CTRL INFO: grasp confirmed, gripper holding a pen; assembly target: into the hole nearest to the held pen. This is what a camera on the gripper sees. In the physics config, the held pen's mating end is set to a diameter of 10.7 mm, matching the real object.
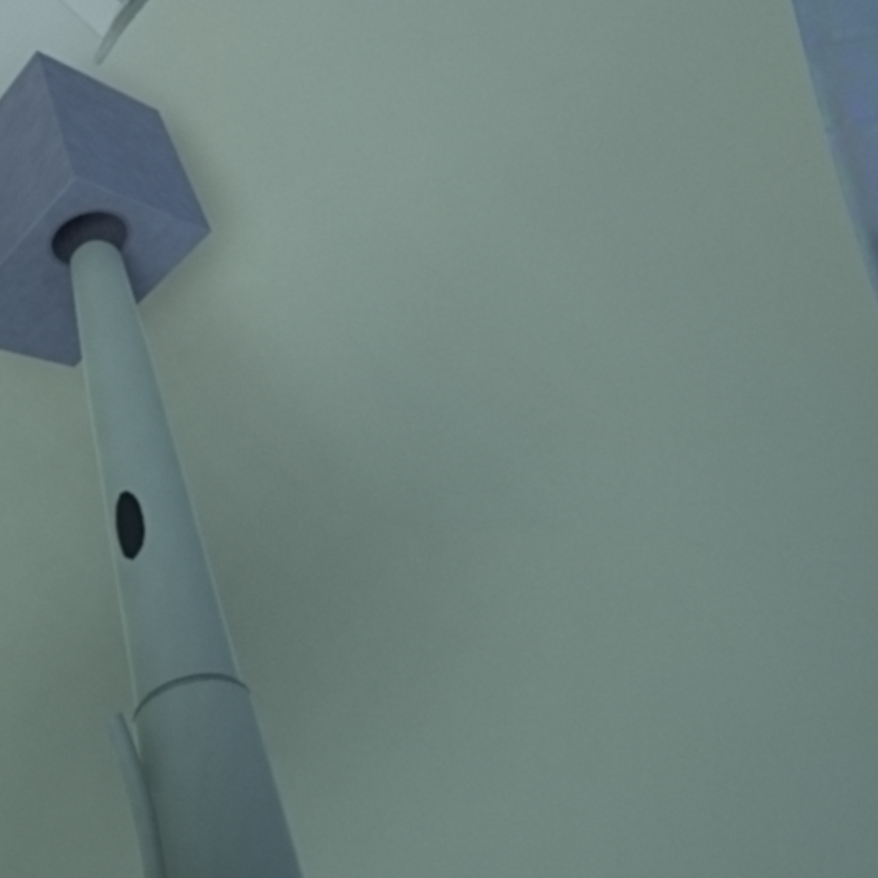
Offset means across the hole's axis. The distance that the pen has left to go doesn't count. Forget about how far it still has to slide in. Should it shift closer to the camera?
Yes

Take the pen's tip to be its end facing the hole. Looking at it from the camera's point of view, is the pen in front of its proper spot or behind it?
behind

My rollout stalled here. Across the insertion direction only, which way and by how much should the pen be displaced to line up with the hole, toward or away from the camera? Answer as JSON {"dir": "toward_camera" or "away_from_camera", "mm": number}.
{"dir": "toward_camera", "mm": 2.1}

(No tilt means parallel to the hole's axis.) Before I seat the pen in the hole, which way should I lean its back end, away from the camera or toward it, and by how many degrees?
Away from the camera, by 13 degrees.

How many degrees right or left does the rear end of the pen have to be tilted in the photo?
3° right.
